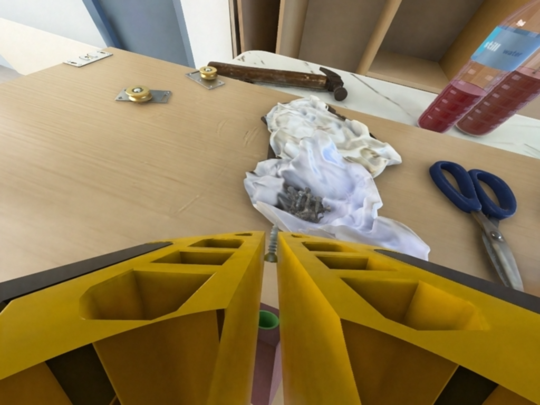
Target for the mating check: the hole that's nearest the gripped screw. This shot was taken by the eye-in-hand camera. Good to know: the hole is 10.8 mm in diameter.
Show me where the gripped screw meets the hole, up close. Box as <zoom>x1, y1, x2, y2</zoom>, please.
<zoom>150, 175, 380, 405</zoom>
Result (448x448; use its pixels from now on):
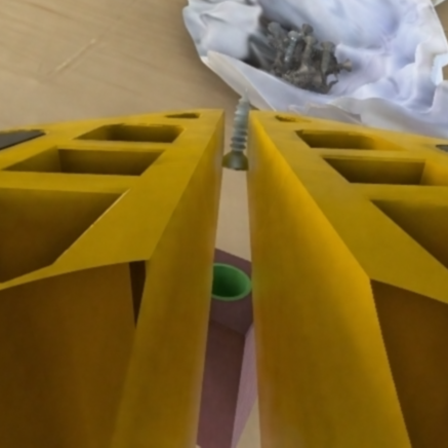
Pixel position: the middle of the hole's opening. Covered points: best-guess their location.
[222, 280]
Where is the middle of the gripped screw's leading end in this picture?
[234, 168]
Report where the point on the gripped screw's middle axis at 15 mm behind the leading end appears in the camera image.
[245, 95]
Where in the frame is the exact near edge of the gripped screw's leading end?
[233, 173]
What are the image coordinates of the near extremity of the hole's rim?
[220, 296]
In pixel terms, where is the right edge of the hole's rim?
[247, 284]
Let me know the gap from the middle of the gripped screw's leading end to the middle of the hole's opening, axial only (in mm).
24.9 mm
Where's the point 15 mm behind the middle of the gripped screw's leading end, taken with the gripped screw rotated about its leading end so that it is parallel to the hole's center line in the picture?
[245, 95]
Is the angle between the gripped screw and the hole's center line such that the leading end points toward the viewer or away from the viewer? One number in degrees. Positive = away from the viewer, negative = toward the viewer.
0
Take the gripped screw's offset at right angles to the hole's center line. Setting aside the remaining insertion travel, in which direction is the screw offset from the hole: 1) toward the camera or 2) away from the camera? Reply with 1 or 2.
1
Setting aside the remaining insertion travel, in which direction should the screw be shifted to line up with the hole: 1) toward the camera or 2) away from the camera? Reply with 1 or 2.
2
